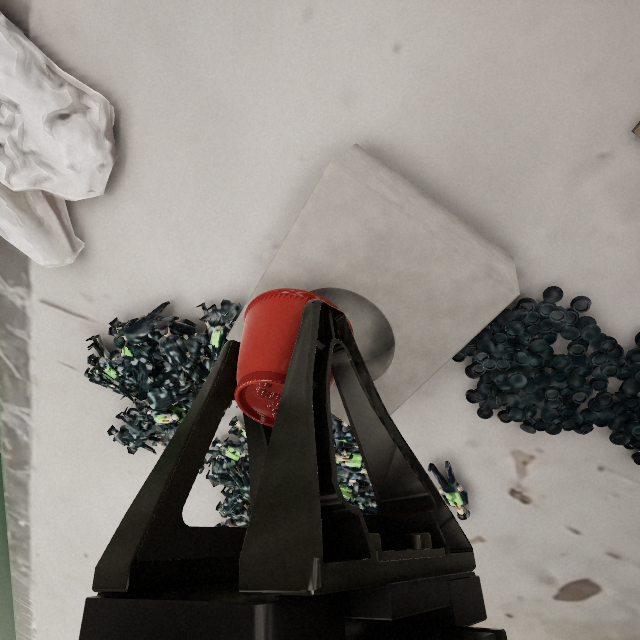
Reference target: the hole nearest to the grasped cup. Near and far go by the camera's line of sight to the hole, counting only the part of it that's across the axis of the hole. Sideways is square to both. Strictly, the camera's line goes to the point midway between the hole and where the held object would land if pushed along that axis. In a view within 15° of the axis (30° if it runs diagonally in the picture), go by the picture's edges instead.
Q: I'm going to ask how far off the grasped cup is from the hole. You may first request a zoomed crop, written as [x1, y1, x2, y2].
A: [170, 170, 440, 440]
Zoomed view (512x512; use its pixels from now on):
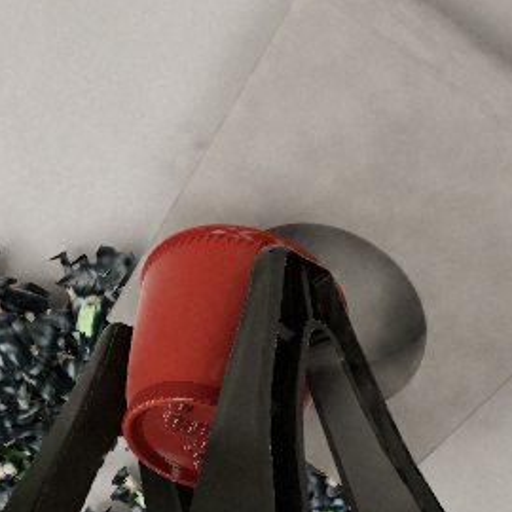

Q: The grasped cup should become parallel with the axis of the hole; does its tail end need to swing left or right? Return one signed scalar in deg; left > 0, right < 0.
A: +12

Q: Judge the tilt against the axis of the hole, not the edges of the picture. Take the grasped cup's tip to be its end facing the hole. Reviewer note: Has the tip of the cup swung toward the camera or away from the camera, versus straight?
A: The tip has swung 11° toward the camera.

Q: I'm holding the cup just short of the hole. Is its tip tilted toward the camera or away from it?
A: Toward the camera.

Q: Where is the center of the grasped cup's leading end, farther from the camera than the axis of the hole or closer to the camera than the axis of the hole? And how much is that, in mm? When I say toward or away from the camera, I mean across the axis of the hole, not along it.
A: 2.8 mm closer

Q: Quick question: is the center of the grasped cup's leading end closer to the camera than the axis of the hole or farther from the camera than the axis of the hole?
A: closer
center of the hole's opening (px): [317, 323]
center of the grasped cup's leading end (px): [244, 304]
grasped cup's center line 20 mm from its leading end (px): [216, 389]
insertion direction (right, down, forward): [0.31, -0.47, 0.83]
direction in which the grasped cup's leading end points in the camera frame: [0.20, -0.69, 0.69]
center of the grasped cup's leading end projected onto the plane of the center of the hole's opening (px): [264, 276]
